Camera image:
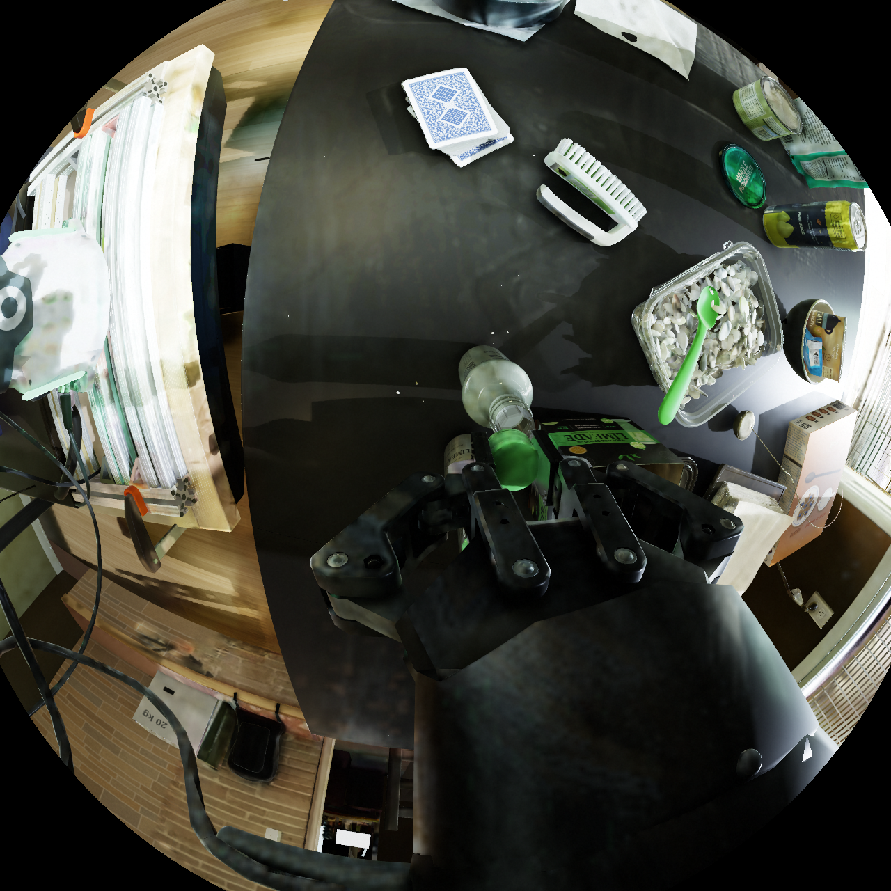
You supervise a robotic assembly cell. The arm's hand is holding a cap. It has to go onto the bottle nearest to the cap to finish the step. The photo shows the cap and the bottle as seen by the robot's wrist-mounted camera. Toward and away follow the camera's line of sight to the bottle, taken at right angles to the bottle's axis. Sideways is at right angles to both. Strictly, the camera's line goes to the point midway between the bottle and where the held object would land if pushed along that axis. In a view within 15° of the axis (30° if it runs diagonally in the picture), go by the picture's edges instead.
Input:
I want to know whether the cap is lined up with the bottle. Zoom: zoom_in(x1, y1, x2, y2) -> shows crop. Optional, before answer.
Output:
zoom_in(440, 380, 550, 490)
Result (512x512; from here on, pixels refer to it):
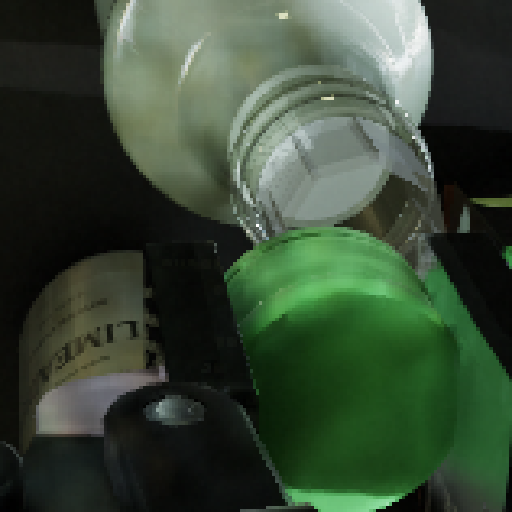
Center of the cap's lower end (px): (315,334)
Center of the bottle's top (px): (362,237)
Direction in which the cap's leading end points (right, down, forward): [-0.01, -0.41, 0.91]
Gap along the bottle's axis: 10.6 mm
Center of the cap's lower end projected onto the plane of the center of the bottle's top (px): (299,294)
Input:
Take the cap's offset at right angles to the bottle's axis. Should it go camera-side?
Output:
Yes.
